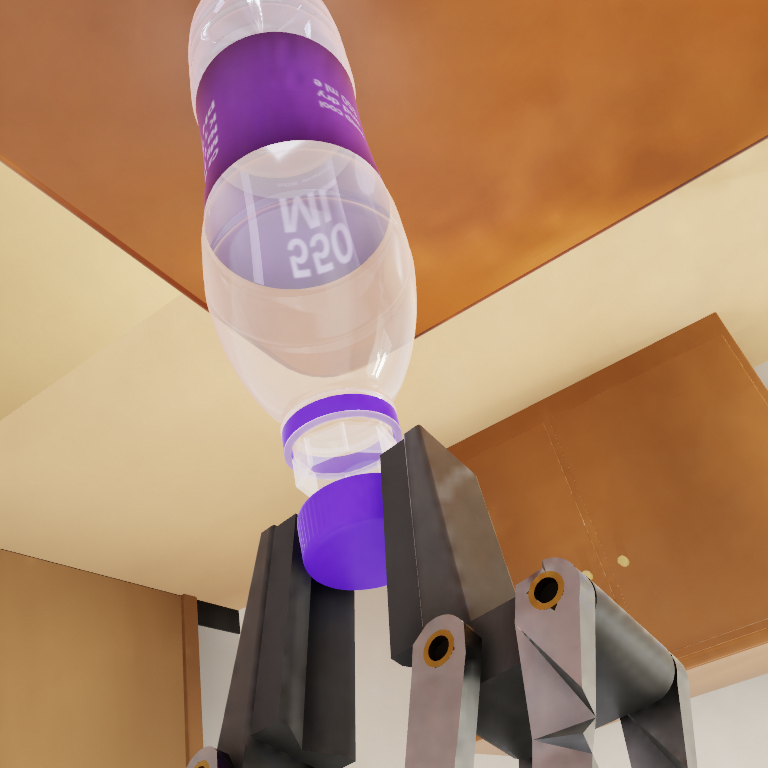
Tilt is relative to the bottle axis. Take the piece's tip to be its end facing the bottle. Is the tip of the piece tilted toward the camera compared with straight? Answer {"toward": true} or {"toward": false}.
{"toward": false}
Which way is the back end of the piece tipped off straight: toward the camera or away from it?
The back end is tipped toward the camera.
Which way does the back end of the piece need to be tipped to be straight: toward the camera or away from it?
The back end needs to be tipped away from the camera.
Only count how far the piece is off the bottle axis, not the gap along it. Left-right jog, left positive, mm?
1.5 mm
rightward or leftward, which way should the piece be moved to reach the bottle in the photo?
leftward
